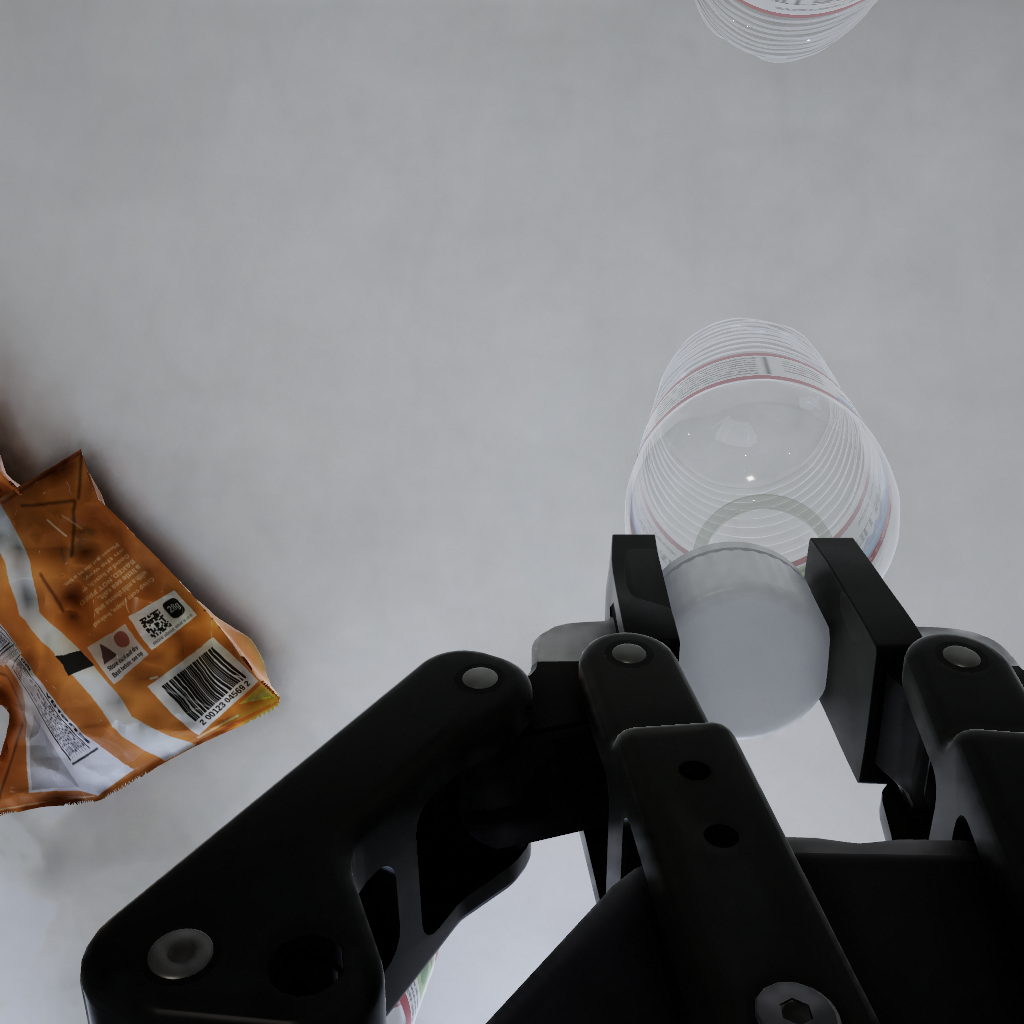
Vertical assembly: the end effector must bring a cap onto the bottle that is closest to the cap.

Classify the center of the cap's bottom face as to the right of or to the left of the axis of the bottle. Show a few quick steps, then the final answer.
Leading end at [726, 619], bottle at [763, 564]
Gap along the axis ≈ 46.2 mm
Pushed straight on, it lands at [723, 532]
Its miss has a component of 37.0 px left
Scale that way ≈ 4.95 px/mm
Offset = 37.0 / 4.95 = 7.5 mm
Answer: left

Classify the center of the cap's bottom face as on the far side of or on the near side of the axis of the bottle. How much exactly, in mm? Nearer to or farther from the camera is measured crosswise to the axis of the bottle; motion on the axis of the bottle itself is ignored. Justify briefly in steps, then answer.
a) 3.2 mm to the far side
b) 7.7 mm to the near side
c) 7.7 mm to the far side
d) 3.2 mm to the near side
Leading end at [726, 619], bottle at [763, 564]
Gap along the axis ≈ 46.2 mm
Pushed straight on, it lands at [723, 532]
Its miss has a component of 35.1 px to the near side
Scale that way ≈ 4.58 px/mm
Offset = 35.1 / 4.58 = 7.7 mm
Answer: b

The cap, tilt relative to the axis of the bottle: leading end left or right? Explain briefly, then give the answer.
Leading end at [726, 619]
10 mm back along its center line: [737, 649]
If it were straight, that would be at [727, 644]
The difference has a component of 9.5 px right
At about 6.6 px/mm, that's 9.5 / 6.6 = 1.4 mm
Its back end leans asin(1.4 / 10) = 8° that way, so its leading end points left
Answer: left

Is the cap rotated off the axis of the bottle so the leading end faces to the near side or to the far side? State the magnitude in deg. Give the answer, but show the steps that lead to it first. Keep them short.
Leading end at [726, 619]
10 mm back along its center line: [737, 649]
If it were straight, that would be at [727, 644]
The difference has a component of 6.0 px to the far side
At about 5.96 px/mm, that's 6.0 / 5.96 = 1.0 mm
Its back end leans asin(1.0 / 10) = 6° that way, so its leading end points to the near side
Answer: near side, 6 deg
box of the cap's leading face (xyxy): [640, 541, 813, 692]
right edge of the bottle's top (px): [838, 559]
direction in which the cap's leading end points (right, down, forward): [0.03, -0.37, 0.93]
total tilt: 10 deg
